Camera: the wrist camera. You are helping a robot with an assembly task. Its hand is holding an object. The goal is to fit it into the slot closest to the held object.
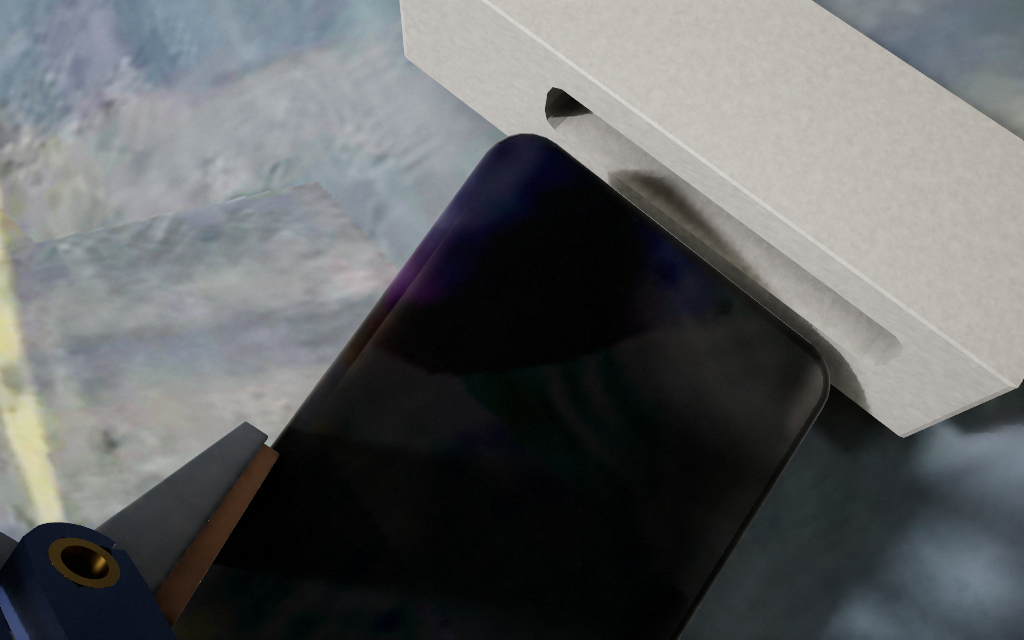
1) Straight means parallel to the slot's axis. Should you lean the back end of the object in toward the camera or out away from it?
toward

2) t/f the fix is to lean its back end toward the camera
true

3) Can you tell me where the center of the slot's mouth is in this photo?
(710, 224)

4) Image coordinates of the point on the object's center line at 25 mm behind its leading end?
(607, 358)

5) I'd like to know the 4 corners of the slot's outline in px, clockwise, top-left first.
(549, 80), (911, 348), (874, 371), (542, 121)

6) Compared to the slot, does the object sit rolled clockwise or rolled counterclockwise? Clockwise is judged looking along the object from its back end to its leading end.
clockwise

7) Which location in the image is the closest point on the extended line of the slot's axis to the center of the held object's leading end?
(683, 255)

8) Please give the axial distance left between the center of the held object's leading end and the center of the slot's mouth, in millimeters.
8.8

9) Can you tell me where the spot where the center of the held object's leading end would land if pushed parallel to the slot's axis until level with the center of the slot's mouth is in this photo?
(710, 215)

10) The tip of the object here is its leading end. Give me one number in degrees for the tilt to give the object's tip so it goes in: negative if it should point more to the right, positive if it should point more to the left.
-6.9°

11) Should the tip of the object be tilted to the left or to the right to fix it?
The tip should be tilted to the right.

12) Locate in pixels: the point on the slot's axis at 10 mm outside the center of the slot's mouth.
(679, 259)

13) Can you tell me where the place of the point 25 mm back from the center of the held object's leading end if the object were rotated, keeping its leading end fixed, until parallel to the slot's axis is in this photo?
(598, 343)

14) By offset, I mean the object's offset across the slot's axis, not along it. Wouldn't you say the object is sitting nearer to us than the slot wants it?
Yes

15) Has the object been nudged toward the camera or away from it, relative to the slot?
Toward it

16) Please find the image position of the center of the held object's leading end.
(682, 247)

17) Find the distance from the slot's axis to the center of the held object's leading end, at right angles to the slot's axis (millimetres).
2.4
